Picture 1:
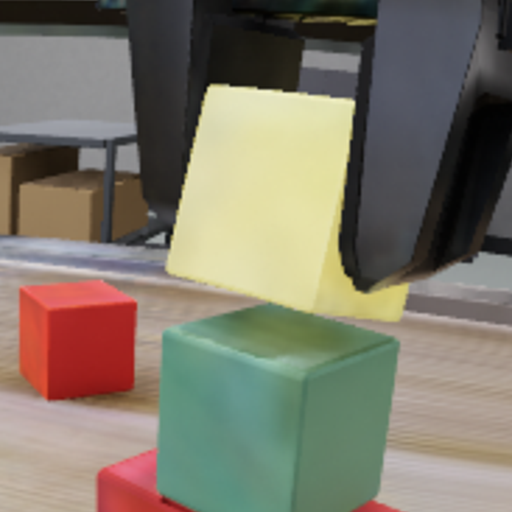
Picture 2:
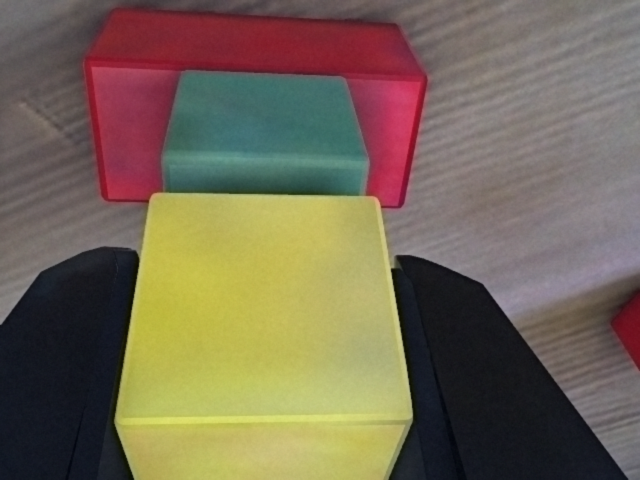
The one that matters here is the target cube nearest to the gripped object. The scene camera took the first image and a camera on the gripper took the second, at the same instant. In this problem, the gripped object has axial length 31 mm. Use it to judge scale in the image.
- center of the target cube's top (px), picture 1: (284, 331)
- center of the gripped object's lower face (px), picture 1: (285, 298)
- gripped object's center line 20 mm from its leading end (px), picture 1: (313, 177)
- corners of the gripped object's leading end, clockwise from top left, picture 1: (163, 272), (266, 286), (401, 323), (311, 314)
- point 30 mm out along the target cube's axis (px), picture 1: (302, 149)
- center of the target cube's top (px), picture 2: (264, 242)
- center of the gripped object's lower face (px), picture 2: (264, 263)
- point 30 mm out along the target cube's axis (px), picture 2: (268, 402)
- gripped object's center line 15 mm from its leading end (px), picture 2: (265, 356)
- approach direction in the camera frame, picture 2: [-0.08, -0.60, 0.80]
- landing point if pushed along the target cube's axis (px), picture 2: (264, 239)
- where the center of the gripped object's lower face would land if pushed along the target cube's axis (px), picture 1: (282, 332)
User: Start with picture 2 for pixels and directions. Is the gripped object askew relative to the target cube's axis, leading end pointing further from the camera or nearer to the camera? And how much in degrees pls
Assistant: 13° nearer
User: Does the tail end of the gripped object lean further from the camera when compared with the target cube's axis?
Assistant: yes
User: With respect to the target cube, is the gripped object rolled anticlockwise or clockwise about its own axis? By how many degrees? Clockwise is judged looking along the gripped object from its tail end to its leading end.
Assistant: 1° anticlockwise
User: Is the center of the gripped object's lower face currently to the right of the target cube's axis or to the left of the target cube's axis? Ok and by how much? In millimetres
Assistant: 0.1 mm left
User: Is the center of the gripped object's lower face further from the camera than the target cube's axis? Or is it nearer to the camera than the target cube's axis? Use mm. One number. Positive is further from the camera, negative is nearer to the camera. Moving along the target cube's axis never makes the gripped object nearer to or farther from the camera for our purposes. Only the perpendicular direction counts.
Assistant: -0.7
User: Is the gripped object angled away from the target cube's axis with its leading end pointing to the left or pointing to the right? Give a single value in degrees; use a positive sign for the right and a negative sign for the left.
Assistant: 1
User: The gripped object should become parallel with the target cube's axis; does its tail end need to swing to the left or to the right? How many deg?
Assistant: 1° right
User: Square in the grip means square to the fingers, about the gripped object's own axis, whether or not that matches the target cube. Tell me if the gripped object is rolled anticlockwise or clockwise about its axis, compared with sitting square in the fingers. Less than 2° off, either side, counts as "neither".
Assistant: neither
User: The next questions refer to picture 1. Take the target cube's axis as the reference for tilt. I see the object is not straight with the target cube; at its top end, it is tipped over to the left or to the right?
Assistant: It is tipped to the right.
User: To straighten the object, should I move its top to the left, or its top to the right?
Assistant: Top to the left
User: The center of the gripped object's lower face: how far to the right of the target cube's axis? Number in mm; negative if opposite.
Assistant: -0.3
